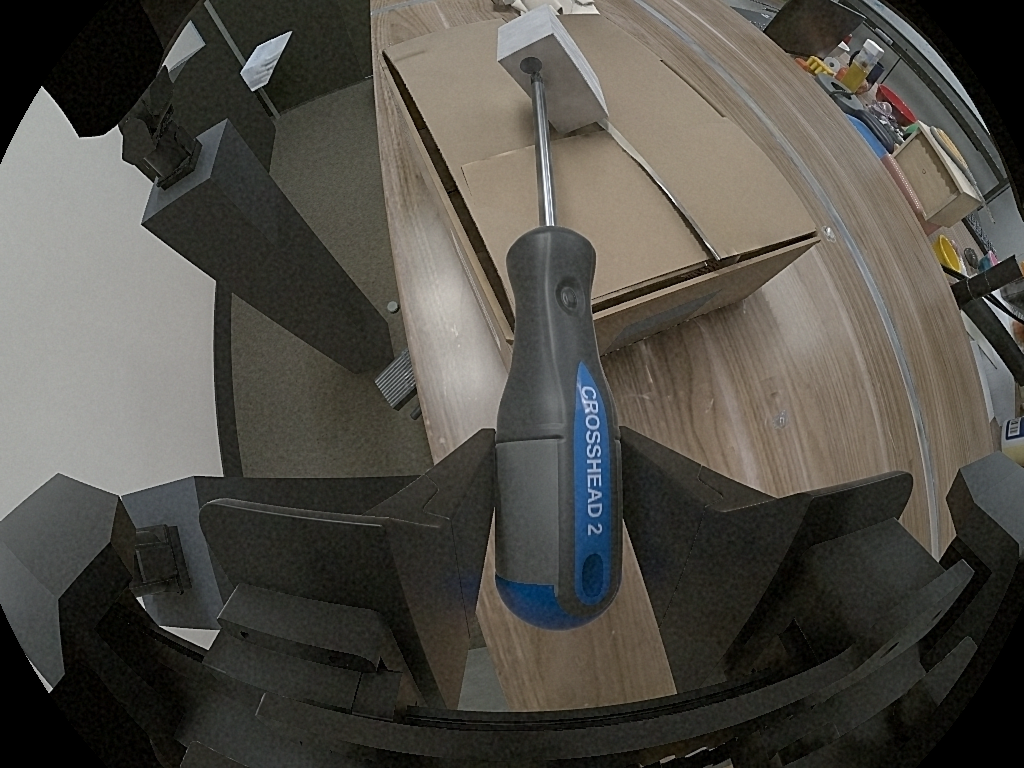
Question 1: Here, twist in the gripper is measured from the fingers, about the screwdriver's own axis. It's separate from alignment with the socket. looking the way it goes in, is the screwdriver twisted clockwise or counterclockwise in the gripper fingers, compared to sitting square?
counterclockwise
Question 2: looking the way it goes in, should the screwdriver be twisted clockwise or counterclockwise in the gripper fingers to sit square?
clockwise
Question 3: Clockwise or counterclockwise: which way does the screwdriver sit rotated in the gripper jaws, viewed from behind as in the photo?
Counterclockwise
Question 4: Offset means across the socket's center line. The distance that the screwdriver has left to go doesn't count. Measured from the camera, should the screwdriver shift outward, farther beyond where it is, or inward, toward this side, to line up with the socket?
Inward
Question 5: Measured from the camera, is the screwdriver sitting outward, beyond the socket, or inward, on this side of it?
Outward
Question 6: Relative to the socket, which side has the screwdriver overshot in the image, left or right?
Right
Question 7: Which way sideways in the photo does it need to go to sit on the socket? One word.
left
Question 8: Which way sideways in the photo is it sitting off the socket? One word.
right
